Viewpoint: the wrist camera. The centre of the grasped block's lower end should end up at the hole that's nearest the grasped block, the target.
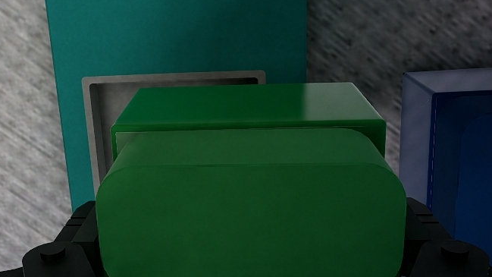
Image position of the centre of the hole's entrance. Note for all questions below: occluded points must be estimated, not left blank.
[177, 160]
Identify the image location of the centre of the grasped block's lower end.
[246, 185]
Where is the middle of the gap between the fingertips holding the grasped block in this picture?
[246, 215]
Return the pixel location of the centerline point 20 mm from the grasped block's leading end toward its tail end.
[247, 215]
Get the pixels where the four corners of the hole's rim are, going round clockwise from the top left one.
[88, 83], [258, 77], [261, 232], [105, 235]
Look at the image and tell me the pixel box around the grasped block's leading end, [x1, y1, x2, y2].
[136, 81, 354, 275]
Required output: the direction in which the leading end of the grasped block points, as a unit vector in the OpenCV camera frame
[0.07, -0.28, 0.96]
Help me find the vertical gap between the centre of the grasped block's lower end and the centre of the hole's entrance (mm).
43.7
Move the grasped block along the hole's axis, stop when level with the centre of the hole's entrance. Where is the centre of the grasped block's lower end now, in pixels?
[244, 139]
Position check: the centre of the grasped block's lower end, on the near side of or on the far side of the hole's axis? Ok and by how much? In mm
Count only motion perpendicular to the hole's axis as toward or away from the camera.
12.5 mm to the near side
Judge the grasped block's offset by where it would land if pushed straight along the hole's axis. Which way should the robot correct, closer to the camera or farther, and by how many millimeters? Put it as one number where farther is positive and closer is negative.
+12.5 mm
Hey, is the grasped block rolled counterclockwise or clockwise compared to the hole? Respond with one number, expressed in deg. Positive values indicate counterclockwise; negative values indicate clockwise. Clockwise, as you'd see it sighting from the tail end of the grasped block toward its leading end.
-1
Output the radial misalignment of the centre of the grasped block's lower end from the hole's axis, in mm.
27.6
